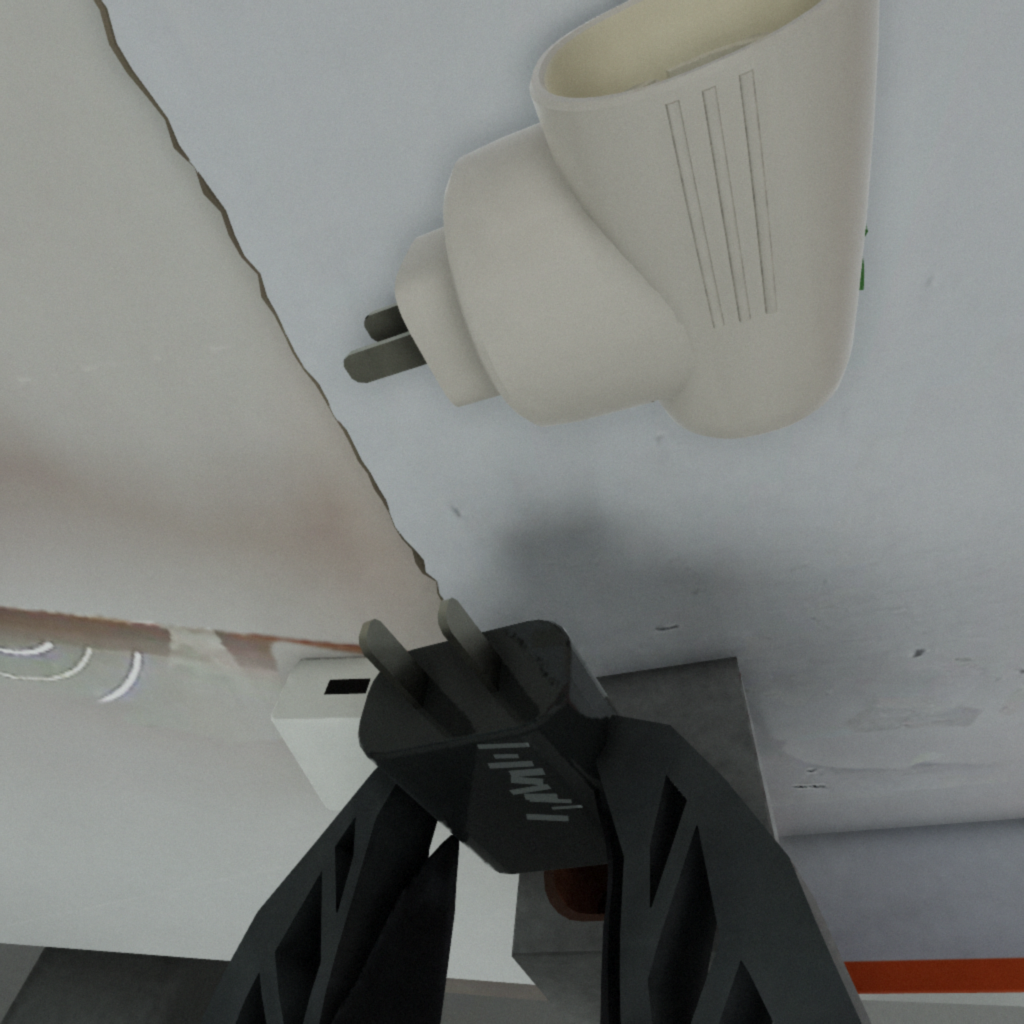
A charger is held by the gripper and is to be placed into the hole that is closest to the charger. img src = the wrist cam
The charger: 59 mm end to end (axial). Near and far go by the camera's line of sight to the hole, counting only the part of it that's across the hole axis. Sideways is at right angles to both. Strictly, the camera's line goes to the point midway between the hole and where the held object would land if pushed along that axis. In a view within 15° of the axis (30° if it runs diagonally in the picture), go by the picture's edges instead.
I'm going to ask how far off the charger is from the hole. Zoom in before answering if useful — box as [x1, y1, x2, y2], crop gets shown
[280, 424, 880, 1024]
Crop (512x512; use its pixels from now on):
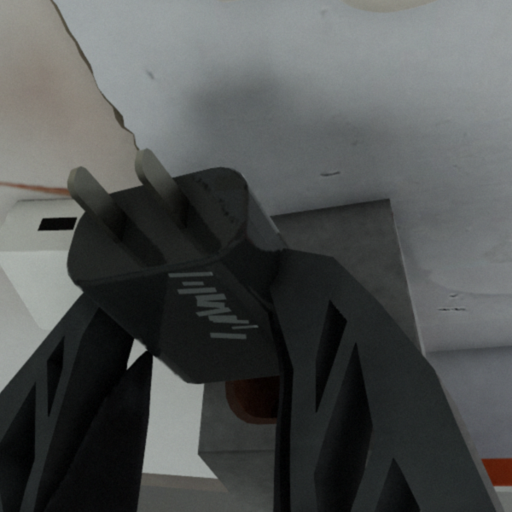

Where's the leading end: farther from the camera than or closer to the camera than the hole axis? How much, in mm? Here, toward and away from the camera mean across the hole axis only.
Closer, 4.4 mm

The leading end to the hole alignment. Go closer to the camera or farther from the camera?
Farther

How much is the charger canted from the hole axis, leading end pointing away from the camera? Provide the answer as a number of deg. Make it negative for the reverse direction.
1

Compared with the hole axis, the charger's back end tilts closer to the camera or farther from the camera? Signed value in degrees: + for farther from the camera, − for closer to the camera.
-1

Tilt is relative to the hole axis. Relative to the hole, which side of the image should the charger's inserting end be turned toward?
Left
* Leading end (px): x=246, y=332
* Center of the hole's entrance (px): x=306, y=367
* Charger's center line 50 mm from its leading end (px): x=132, y=198
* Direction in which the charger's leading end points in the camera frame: [0.43, 0.71, 0.56]
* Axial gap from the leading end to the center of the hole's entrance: 32.4 mm
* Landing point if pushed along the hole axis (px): x=284, y=401
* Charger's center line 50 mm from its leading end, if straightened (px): x=159, y=179
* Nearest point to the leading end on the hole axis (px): x=272, y=297
